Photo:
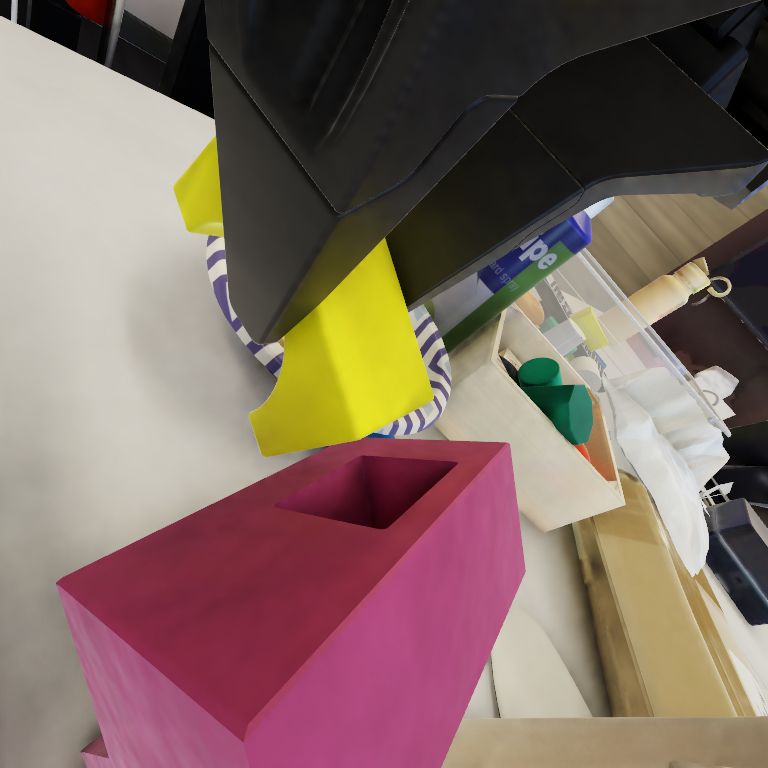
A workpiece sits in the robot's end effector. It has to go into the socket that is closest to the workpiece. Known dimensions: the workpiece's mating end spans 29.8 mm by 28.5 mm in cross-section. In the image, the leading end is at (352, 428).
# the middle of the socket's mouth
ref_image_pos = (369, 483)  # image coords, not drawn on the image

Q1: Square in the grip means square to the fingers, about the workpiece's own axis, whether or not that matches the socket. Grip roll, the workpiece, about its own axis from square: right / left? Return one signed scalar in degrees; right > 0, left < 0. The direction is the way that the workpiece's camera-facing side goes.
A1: 1.2
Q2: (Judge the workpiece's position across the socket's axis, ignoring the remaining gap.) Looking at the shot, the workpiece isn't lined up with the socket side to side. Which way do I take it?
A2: Right
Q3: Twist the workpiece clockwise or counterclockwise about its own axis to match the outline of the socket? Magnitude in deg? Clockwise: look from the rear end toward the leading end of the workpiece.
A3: 0.8° clockwise
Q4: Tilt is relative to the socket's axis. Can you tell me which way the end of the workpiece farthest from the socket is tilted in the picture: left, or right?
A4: Left
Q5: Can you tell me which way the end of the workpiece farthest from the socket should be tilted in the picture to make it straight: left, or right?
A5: Right
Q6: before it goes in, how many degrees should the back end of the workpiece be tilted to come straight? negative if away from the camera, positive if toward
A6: +6.5°
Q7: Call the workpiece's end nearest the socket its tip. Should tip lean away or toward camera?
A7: away
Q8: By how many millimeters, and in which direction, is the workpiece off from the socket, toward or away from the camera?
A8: 1.0 mm away from the camera
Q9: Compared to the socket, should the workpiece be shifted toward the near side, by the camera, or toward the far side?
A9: Toward the near side, 1.0 mm.
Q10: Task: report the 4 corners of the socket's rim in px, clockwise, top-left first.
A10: (271, 506), (360, 455), (459, 462), (384, 530)
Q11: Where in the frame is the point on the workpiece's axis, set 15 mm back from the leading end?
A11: (332, 363)
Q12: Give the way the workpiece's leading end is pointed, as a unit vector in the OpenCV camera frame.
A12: [0.30, 0.95, 0.03]
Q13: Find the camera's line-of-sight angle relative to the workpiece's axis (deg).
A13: 83.2
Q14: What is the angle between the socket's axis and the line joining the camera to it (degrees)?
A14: 68.2
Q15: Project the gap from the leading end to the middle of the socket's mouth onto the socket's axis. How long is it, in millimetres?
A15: 12.8 mm
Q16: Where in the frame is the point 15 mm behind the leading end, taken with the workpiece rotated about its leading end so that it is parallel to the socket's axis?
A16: (340, 361)
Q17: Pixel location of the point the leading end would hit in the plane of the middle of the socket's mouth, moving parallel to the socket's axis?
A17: (362, 482)
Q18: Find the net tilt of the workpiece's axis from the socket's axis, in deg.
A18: 9.9
